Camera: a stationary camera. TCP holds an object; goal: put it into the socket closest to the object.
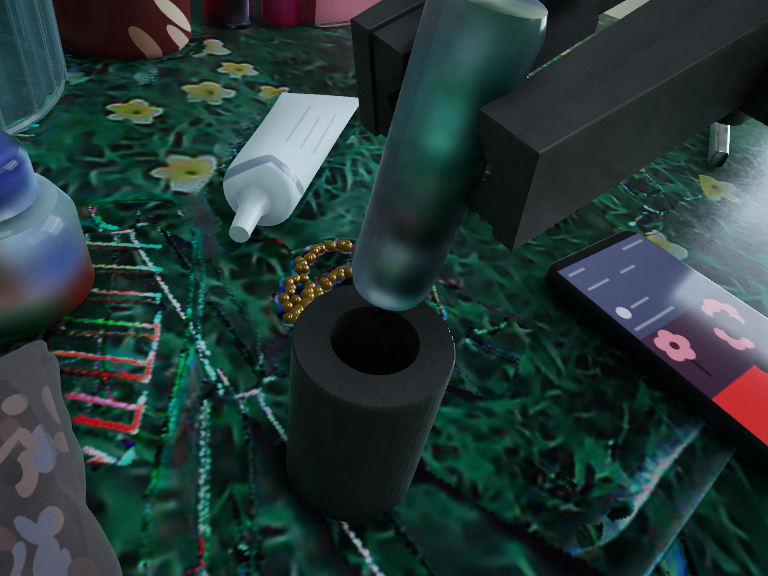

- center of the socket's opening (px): (375, 338)
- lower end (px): (389, 282)
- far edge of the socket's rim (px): (381, 307)
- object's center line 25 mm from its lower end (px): (423, 189)
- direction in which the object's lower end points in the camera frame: [-0.24, 0.68, 0.69]
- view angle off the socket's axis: 42°
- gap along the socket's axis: 18.3 mm
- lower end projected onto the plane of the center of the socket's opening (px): (377, 338)
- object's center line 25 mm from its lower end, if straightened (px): (409, 184)
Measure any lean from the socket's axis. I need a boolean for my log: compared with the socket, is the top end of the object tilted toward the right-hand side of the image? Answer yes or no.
yes
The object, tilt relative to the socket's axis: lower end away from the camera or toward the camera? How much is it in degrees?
2° away
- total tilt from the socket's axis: 6°
